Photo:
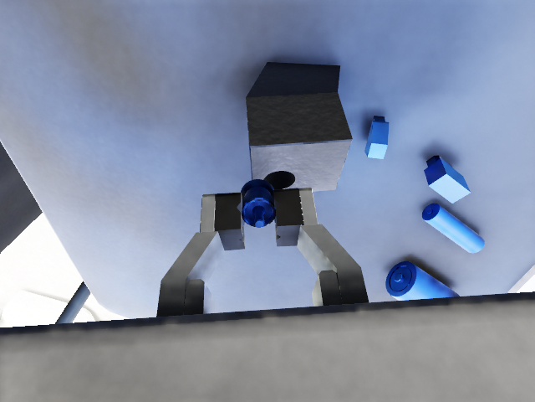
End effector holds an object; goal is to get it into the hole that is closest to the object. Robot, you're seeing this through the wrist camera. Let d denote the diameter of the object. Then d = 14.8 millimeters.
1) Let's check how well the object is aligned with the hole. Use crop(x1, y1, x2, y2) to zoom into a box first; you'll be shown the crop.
crop(110, 90, 330, 310)
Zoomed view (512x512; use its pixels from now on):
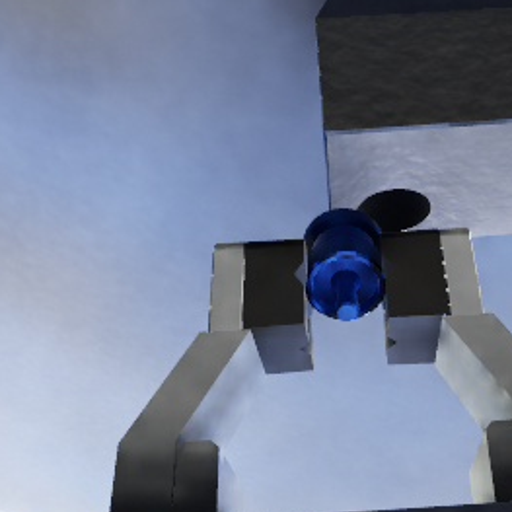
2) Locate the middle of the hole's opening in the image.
(393,211)
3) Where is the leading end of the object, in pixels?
(343,242)
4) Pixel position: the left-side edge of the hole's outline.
(356,216)
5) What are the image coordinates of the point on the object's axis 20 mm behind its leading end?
(346,303)
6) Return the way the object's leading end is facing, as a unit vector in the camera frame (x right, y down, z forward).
[-0.05, -0.51, 0.86]
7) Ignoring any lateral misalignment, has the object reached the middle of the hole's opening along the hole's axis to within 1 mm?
No
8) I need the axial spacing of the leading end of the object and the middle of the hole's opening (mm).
17 mm
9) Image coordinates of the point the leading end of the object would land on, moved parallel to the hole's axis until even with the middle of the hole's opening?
(336,170)
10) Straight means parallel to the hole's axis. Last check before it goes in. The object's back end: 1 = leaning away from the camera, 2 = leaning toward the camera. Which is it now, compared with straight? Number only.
2
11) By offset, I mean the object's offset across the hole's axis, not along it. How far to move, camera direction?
16 mm away from the camera.
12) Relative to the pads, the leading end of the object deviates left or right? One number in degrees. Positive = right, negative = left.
0
